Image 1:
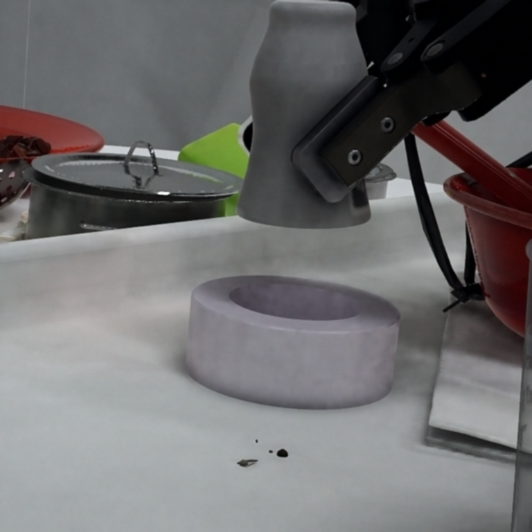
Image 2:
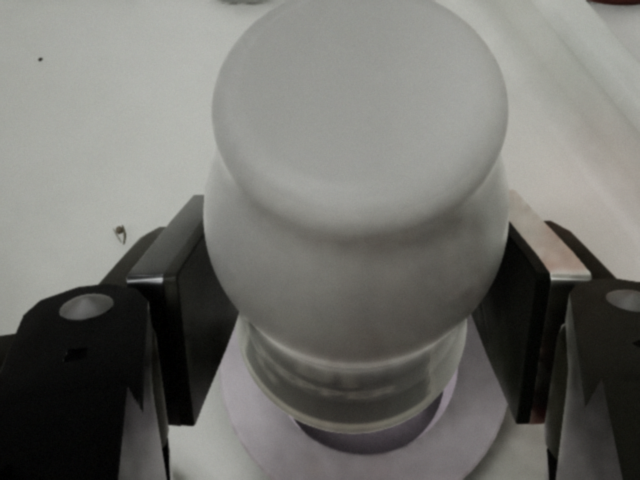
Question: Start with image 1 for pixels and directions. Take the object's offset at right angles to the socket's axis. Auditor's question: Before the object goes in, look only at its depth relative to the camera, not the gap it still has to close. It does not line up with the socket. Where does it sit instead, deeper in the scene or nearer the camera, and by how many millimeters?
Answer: Nearer the camera, 3.5 mm
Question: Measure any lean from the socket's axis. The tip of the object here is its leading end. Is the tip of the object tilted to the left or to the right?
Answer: The tip is tilted to the right.
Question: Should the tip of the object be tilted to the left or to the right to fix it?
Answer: The tip should be tilted to the left.
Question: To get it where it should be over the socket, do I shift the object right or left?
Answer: right
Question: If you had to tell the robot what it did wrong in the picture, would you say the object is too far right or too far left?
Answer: I'd say it's too far left.
